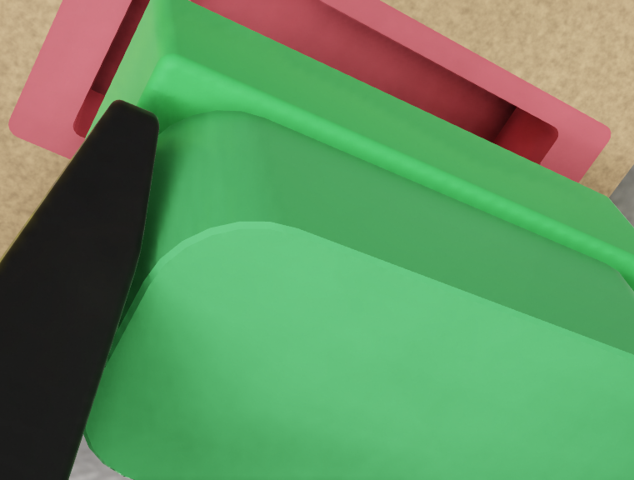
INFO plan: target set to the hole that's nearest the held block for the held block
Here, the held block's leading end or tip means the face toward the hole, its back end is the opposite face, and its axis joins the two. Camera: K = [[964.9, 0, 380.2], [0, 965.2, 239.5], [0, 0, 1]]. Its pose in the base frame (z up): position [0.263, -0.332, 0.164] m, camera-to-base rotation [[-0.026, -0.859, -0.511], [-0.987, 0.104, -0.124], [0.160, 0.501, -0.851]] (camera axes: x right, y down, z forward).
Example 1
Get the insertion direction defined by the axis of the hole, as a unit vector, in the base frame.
[0.00, 0.00, -1.00]

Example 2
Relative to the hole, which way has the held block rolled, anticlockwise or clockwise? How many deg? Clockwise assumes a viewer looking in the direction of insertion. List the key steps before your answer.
Across its leading end, its midline runs from (287, 311) to (414, 105)
Matched to the hole, that would run from (286, 310) to (415, 105)
So it's rolled about 1° anticlockwise
So: anticlockwise, 1°

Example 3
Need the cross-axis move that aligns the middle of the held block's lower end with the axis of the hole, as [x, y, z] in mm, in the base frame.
[-1.4, -0.5, 0.0]

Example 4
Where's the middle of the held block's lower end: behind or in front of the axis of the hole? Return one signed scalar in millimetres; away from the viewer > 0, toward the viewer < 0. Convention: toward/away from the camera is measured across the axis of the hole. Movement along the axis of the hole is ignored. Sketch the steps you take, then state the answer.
Leading end at (347, 213), hole at (326, 131)
Gap along the axis ≈ 27.9 mm
Pushed straight in, it lands at (322, 122)
Its miss has a component of 9.3 px toward the viewer
Scale that way ≈ 6.23 px/mm
Offset = 9.3 / 6.23 = 1.5 mm
So: -1.5

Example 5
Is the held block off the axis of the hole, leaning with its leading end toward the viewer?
yes

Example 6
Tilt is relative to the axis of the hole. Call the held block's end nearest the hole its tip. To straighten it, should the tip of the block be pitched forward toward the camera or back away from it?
The tip should be pitched back away from the camera.

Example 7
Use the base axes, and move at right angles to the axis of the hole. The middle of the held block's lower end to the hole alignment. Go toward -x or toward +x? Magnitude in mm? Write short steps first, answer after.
Move to the right ≈ 0.2 mm, along [0.19, -0.98, 0.00]
Move away from the viewer ≈ 1.5 mm, along [-0.98, -0.19, 0.00]
x: 0.2 × 0.19 + 1.5 × -0.98 = -1.4 mm
So: -x, 1.4 mm

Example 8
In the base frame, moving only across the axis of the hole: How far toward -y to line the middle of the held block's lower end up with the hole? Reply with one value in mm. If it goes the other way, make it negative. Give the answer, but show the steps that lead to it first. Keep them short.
Move to the right ≈ 0.2 mm, along [0.19, -0.98, 0.00]
Move away from the viewer ≈ 1.5 mm, along [-0.98, -0.19, 0.00]
y: 0.2 × -0.98 + 1.5 × -0.19 = -0.5 mm
So: 0.5
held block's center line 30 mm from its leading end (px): (409, 371)
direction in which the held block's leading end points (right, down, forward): [-0.23, -0.53, 0.82]
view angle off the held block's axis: 33°
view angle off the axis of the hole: 25°
